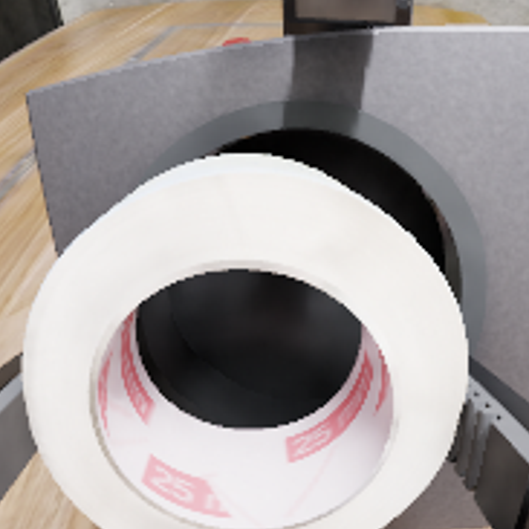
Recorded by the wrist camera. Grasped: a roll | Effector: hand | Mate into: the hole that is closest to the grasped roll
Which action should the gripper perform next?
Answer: Swing the roll's rear end 9.4° to the left and 3.5° away from the viewer, pivoting on its leading end. Move the roll 7.2 mm to the right and 6.6 mm toward the viewer. Then guide it straight in.
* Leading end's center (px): (241, 332)
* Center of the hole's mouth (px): (292, 302)
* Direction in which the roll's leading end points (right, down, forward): [0.03, -0.40, 0.92]
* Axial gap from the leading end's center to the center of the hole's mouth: 7.0 mm
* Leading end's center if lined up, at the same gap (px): (288, 315)
